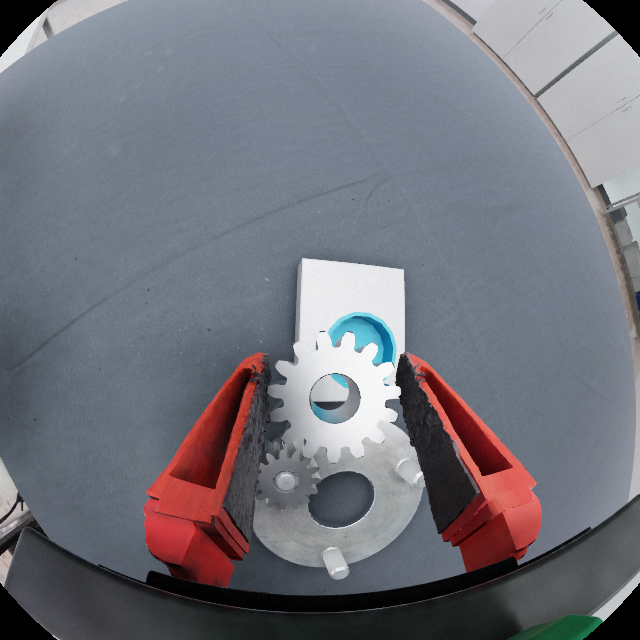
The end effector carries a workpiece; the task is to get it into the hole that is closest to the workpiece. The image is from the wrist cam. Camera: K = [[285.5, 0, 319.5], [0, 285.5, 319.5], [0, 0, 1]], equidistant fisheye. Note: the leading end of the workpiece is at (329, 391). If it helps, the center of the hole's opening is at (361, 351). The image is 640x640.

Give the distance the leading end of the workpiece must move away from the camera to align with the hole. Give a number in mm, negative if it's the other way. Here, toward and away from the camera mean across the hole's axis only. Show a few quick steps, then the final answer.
Leading end at (329, 391), hole at (361, 351)
Gap along the axis ≈ 61.3 mm
Pushed straight in, it lands at (304, 376)
Its miss has a component of 51.6 px toward the camera
Scale that way ≈ 1.57 px/mm
Offset = 51.6 / 1.57 = 32.9 mm
Final answer: 32.9
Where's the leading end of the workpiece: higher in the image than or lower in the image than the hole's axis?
lower
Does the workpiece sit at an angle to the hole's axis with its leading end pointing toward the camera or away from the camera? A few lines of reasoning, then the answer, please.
If it were straight, the workpiece would be seen about 17° from end-on
It's seen about 7° from end-on
Its back end leans 17 - 7 = 10° toward the camera, so its leading end points away from the camera
Final answer: away
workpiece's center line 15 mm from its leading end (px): (332, 395)
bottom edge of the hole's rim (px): (354, 386)
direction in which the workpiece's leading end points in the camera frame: [-0.04, 0.15, 0.99]
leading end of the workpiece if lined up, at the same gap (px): (411, 352)
